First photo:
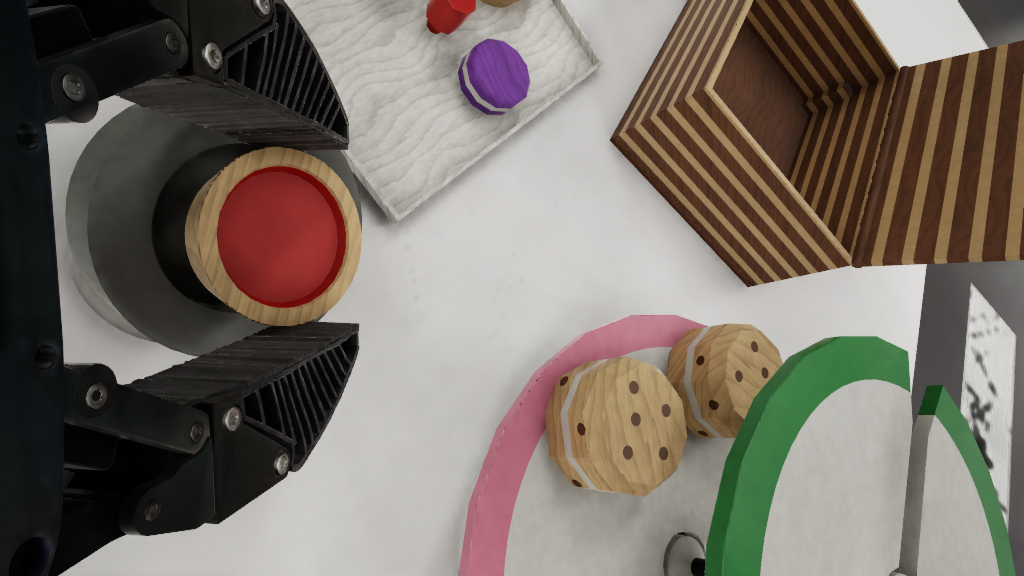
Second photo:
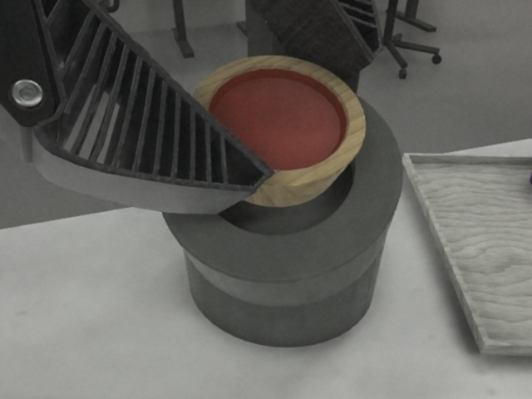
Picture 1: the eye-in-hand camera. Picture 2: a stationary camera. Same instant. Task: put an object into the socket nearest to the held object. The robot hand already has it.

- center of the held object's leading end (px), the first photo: [258, 237]
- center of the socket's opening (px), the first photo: [245, 230]
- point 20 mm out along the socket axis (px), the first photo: [273, 240]
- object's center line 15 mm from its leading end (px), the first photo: [285, 237]
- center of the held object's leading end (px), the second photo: [273, 150]
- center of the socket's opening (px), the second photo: [276, 164]
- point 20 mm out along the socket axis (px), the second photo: [271, 128]
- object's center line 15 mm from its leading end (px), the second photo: [277, 117]
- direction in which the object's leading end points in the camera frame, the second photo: [-0.07, 0.55, 0.84]
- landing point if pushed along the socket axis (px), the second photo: [275, 166]
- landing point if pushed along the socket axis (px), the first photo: [245, 233]

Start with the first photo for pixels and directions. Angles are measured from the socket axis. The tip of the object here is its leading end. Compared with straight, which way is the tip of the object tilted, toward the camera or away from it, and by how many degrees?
Toward the camera, 2.0°

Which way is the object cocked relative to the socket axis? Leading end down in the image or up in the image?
down
